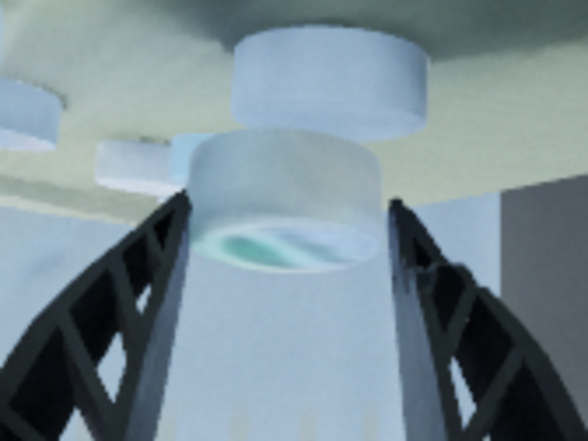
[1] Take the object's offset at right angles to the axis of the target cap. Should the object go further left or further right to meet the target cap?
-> right

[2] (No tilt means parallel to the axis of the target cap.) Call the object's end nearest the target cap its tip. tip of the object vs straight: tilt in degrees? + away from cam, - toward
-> +14°

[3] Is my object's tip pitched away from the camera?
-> Yes.
